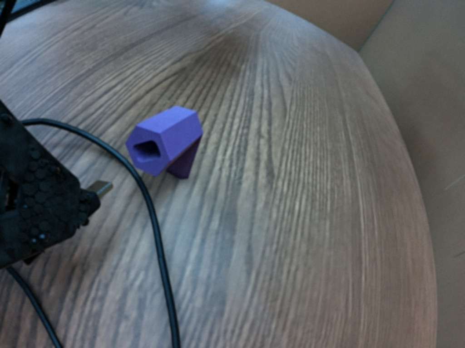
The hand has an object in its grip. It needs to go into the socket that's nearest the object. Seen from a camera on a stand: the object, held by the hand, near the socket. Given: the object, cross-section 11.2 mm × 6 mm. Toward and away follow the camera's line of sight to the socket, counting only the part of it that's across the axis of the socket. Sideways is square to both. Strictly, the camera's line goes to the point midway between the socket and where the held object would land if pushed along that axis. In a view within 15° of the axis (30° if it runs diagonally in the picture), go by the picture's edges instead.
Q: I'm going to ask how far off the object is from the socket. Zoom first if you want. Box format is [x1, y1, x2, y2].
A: [70, 120, 180, 230]
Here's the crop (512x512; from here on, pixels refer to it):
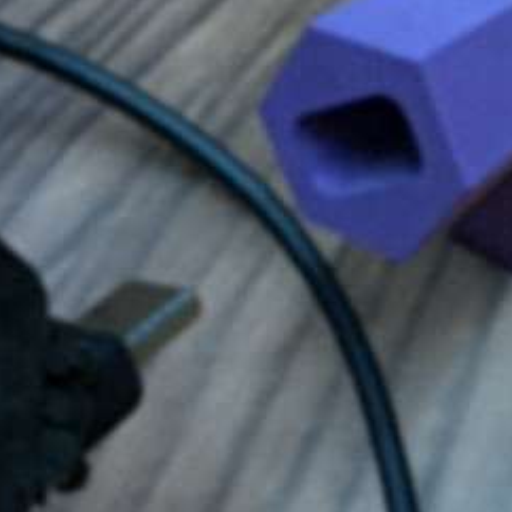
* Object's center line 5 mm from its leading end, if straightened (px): (121, 330)
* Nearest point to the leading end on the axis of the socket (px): (166, 286)
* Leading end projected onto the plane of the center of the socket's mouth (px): (357, 152)
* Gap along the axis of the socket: 24 mm

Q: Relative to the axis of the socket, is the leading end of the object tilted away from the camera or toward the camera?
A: Toward

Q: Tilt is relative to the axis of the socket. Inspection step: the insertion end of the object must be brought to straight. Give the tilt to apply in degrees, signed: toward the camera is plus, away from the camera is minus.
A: -4°

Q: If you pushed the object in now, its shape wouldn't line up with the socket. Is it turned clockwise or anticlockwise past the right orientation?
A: It's turned clockwise past it.

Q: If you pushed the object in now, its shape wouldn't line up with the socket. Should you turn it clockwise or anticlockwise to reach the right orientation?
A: Turn it anticlockwise.
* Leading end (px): (169, 292)
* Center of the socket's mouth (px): (355, 147)

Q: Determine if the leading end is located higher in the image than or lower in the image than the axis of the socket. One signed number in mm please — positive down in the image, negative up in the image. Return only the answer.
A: 0

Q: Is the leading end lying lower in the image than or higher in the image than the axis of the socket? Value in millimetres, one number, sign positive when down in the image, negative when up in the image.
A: 0
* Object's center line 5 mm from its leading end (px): (119, 332)
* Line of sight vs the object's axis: 61 deg
